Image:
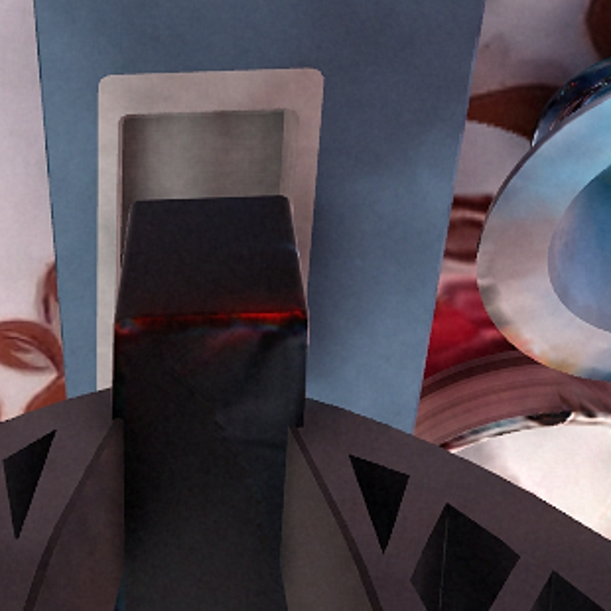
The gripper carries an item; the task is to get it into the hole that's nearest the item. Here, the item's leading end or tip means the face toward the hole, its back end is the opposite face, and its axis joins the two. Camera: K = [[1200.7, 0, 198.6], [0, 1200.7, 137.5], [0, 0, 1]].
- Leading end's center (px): (200, 370)
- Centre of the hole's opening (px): (198, 273)
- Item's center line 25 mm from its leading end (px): (200, 516)
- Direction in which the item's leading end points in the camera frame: [0.00, -0.35, 0.93]
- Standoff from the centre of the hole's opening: 9.3 mm
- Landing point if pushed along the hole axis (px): (200, 311)
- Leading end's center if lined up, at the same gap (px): (198, 330)
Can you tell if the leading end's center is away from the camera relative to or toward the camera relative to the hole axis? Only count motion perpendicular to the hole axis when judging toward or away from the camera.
Away
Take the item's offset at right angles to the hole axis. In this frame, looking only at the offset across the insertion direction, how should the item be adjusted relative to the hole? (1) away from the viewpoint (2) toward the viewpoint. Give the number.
2
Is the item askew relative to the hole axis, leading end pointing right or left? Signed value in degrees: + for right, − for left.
0
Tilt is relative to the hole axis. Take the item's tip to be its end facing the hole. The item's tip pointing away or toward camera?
away
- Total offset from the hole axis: 6.1 mm
